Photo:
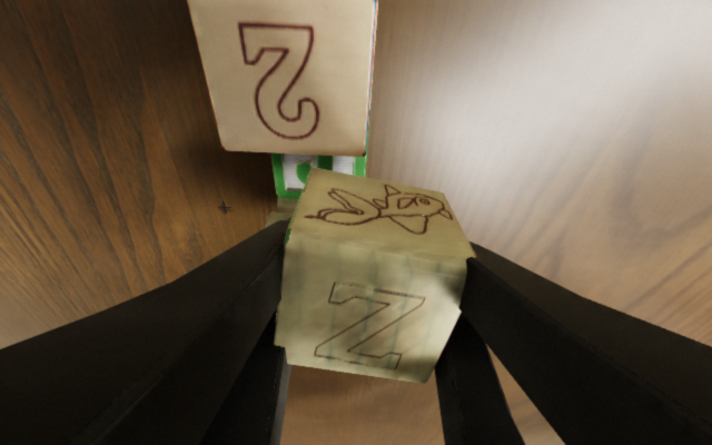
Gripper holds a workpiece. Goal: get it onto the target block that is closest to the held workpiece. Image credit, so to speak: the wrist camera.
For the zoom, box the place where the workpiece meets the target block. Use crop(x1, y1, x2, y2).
crop(130, 0, 540, 410)
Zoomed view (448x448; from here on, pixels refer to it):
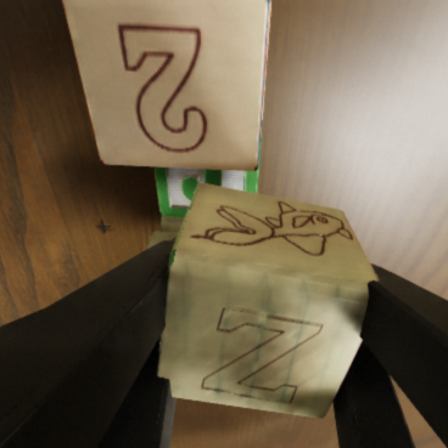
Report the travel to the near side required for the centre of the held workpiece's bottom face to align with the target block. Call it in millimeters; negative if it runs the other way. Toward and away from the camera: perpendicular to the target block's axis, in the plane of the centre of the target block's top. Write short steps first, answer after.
Leading end at (256, 253), target block at (206, 177)
Gap along the axis ≈ 30.6 mm
Pushed straight on, it lands at (256, 185)
Its miss has a component of 1.1 px to the far side
Scale that way ≈ 3.01 px/mm
Offset = 1.1 / 3.01 = 0.4 mm
Final answer: 0.4
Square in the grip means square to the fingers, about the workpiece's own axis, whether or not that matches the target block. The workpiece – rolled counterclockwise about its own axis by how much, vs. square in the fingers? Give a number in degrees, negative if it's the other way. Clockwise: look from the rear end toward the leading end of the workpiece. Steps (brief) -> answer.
Across its leading end, its midline runs from (190, 241) to (320, 265)
Square in the fingers, that would run from (190, 250) to (322, 256)
So it's rolled about 9° clockwise
Final answer: -9
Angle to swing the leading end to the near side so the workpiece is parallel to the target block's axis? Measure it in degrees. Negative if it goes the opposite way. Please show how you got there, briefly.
Leading end at (256, 253)
20 mm back along its center line: (257, 311)
If it were straight, that would be at (256, 324)
The difference has a component of 12.5 px to the near side
At about 3.58 px/mm, that's 12.5 / 3.58 = 3.5 mm
Its rear end leans asin(3.5 / 20) = 10° that way, so its leading end points to the far side
Final answer: 10
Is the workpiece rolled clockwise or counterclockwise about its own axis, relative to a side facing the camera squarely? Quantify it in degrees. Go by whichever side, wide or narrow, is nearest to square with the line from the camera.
13 degrees clockwise
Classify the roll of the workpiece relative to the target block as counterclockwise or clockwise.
clockwise
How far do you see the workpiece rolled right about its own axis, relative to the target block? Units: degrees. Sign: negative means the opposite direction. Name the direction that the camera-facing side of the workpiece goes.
9
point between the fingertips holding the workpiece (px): (258, 277)
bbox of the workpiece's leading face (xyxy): [183, 179, 341, 313]
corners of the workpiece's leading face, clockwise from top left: (199, 179), (341, 207), (303, 313), (183, 293)
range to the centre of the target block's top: 10.6 cm
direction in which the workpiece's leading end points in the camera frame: [0.02, -0.49, 0.87]
